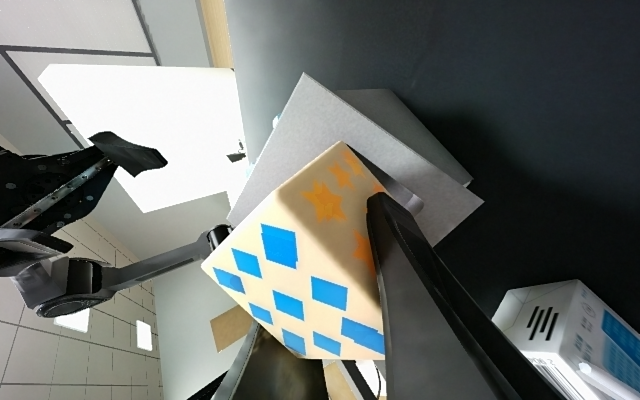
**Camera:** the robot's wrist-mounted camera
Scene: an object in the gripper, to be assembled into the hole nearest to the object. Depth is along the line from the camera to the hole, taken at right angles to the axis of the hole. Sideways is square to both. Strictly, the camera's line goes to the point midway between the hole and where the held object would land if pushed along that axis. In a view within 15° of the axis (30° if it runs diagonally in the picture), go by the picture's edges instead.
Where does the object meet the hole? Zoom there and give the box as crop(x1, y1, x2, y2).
crop(150, 70, 480, 400)
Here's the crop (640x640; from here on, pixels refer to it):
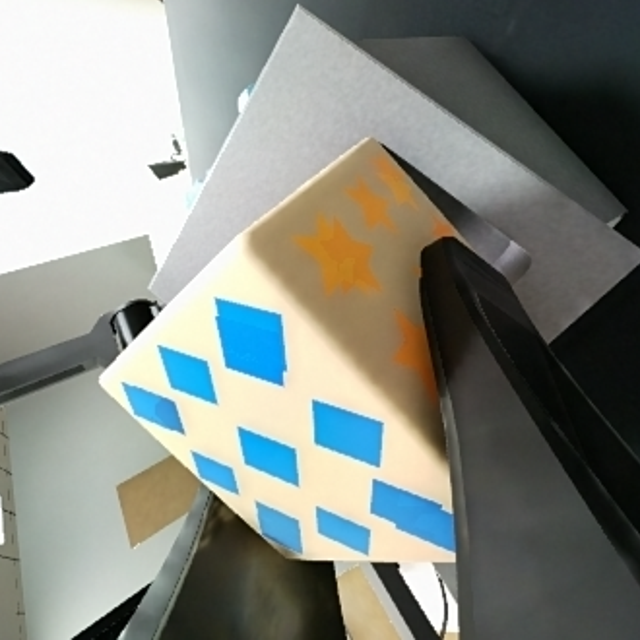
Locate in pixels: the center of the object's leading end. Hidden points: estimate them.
(369, 275)
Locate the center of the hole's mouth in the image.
(386, 273)
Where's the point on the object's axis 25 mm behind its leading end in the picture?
(339, 330)
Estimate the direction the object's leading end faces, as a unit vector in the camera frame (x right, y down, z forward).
[0.37, -0.46, 0.81]
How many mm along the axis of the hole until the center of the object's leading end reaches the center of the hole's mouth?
12 mm
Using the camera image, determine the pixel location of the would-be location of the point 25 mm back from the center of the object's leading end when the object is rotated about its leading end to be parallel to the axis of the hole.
(352, 308)
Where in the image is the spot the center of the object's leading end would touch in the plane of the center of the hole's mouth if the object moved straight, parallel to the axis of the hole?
(375, 264)
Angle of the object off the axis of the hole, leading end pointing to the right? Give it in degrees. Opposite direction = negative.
1
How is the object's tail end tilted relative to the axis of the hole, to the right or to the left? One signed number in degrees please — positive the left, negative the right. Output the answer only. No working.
1
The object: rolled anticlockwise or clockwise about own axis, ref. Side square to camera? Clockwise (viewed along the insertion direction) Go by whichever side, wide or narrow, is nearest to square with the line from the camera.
Clockwise
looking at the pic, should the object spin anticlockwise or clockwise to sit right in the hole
anticlockwise
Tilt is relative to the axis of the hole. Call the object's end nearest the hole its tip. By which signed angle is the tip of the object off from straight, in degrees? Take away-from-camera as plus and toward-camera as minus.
-16°
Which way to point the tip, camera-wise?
Away from the camera.
